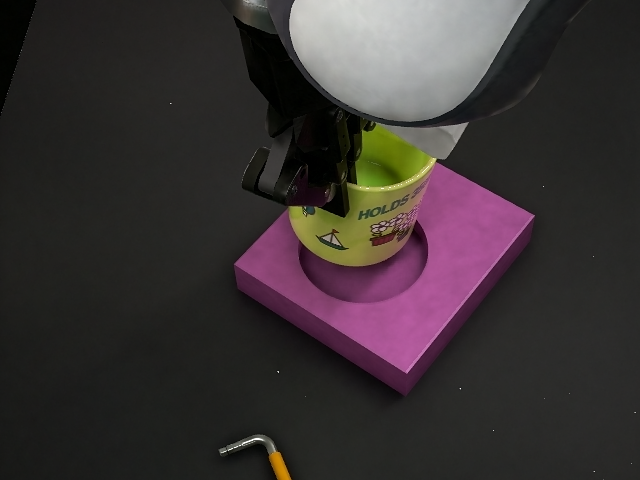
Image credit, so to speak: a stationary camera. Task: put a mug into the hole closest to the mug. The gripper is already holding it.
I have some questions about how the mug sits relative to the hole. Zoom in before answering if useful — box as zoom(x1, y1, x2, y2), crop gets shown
zoom(160, 60, 500, 400)
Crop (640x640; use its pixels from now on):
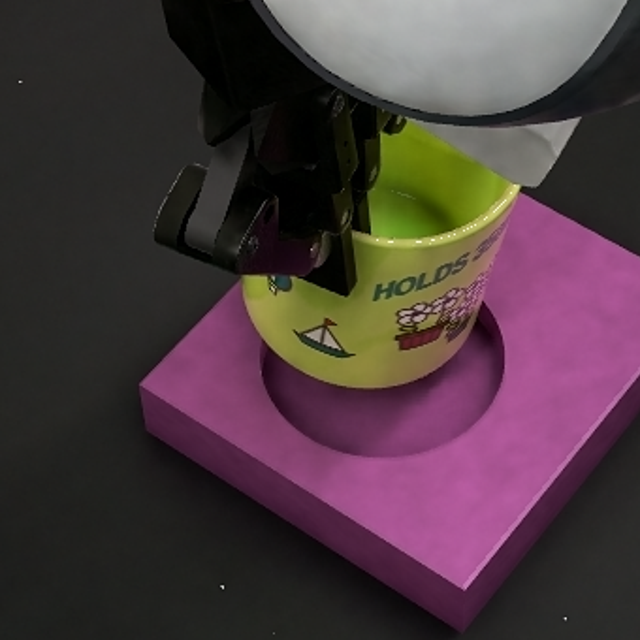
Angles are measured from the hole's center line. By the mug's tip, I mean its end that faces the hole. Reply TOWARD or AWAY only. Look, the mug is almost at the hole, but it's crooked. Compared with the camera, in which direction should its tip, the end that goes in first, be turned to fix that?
TOWARD
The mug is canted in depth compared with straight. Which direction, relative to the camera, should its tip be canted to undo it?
Toward the camera
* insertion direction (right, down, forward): [0.03, 0.59, 0.81]
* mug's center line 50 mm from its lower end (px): (377, 208)
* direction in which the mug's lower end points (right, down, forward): [-0.09, 0.49, 0.87]
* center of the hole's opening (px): (382, 354)
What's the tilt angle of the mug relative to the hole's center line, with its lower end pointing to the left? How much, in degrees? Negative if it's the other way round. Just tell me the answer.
7
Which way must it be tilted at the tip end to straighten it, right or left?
right
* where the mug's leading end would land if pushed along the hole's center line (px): (360, 302)
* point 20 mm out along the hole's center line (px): (382, 320)
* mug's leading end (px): (360, 285)
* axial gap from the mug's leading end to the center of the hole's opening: 10 mm
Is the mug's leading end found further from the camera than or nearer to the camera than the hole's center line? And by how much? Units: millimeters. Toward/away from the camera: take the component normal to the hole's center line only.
further, 23 mm
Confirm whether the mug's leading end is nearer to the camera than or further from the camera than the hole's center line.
further
